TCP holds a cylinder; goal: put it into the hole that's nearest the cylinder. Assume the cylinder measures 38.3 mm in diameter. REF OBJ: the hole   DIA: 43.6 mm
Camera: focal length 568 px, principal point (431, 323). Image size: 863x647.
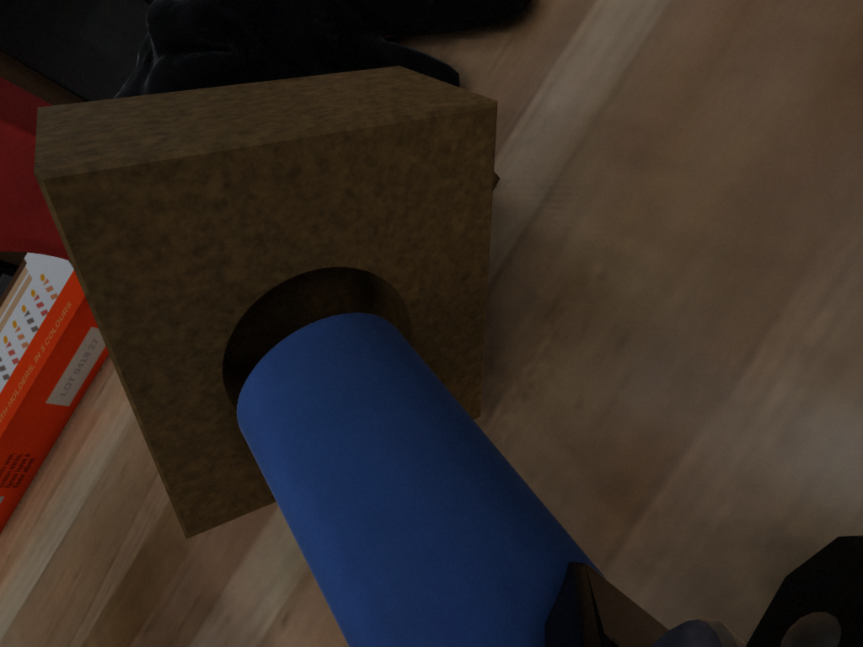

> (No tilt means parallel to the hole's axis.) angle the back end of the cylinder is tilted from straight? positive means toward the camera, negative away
-12°

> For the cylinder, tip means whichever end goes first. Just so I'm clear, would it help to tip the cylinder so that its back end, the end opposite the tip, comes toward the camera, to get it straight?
Yes

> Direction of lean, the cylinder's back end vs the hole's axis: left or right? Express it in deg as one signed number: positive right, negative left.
1

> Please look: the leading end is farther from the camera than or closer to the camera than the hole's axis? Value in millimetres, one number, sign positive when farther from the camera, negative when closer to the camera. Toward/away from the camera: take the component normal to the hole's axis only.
0

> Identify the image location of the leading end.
(324, 381)

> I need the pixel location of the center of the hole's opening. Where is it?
(324, 356)

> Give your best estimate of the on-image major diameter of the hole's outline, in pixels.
201

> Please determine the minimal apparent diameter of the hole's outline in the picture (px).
152

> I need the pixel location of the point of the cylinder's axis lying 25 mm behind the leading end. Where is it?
(383, 471)

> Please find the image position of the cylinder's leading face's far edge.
(350, 421)

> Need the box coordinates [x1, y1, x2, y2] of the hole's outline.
[222, 267, 411, 434]

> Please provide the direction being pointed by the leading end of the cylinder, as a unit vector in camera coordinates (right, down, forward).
[-0.55, -0.61, 0.57]

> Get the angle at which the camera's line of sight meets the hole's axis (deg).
39

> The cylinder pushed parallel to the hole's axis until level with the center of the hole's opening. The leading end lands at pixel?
(312, 363)
